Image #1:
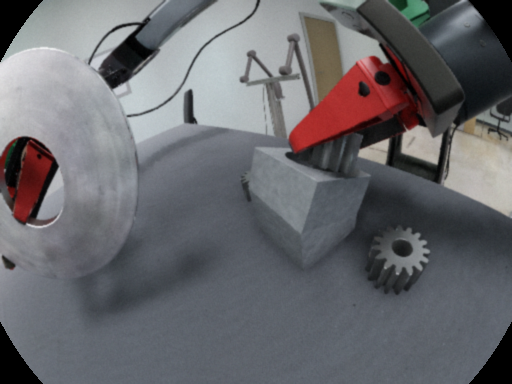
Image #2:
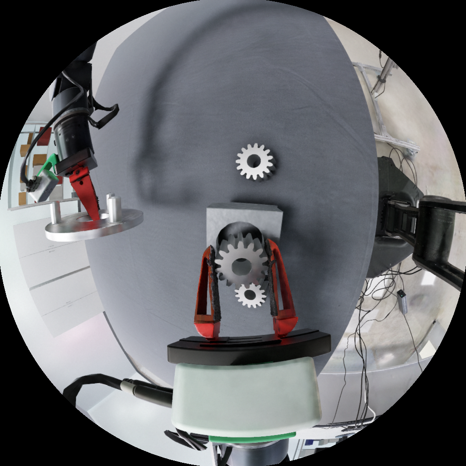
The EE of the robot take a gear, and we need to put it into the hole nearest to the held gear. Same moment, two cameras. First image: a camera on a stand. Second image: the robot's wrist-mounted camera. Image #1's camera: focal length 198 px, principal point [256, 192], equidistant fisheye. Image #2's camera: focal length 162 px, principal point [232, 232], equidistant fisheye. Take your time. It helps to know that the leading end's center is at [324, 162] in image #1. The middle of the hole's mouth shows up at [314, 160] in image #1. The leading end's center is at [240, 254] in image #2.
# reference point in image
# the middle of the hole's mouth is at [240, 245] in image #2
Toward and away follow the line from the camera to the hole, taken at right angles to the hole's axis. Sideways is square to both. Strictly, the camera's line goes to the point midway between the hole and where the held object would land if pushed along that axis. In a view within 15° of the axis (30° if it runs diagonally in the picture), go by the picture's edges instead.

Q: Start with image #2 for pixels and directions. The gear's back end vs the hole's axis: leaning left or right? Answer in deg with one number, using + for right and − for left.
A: +1
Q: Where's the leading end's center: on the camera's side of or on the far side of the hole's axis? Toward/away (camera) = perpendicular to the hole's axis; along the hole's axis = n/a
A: far side
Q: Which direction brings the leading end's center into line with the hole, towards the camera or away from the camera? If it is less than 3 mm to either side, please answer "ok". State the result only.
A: towards
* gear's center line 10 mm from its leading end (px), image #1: [327, 148]
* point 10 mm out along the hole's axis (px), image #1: [317, 147]
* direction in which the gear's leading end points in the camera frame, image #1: [-0.15, 0.90, 0.40]
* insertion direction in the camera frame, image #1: [-0.15, 0.89, 0.43]
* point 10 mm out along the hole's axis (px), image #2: [240, 249]
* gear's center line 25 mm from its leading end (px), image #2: [241, 267]
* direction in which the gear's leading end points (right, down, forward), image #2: [0.02, -0.28, 0.96]
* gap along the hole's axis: 1.7 mm
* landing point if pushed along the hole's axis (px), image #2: [240, 253]
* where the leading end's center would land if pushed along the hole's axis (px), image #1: [323, 164]
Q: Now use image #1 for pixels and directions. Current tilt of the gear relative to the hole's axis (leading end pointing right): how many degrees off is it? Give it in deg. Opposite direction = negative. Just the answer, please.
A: +1
